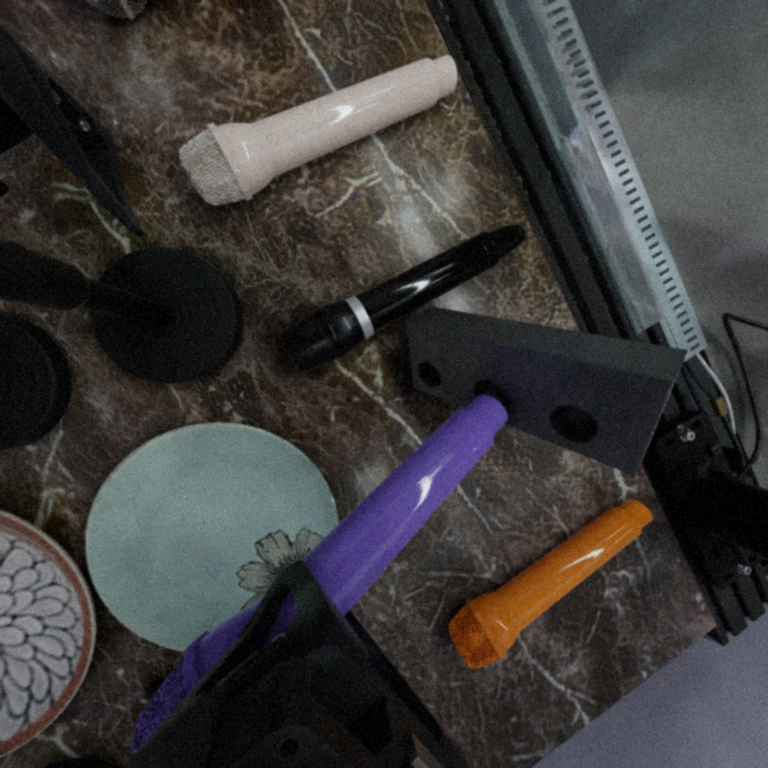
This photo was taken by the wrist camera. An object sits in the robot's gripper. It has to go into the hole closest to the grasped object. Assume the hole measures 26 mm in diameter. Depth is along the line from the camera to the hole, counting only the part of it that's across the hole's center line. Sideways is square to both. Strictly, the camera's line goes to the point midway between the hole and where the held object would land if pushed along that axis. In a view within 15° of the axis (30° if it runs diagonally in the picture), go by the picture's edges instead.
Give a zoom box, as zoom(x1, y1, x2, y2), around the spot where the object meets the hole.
zoom(410, 350, 580, 520)
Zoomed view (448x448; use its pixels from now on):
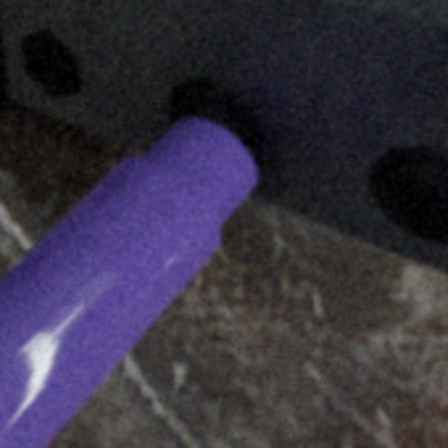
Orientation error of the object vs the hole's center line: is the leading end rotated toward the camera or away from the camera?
Toward
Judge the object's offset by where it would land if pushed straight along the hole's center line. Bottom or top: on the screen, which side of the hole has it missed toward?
bottom
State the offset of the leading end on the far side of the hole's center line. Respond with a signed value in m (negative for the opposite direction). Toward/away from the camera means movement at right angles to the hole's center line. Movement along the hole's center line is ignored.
-0.0004
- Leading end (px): (216, 153)
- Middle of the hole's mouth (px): (210, 119)
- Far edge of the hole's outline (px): (186, 143)
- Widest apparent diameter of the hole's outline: 100 px
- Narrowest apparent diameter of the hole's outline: 70 px
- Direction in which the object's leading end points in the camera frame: [0.72, -0.59, 0.37]
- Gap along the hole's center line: 0.0080 m
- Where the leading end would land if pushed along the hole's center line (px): (231, 137)
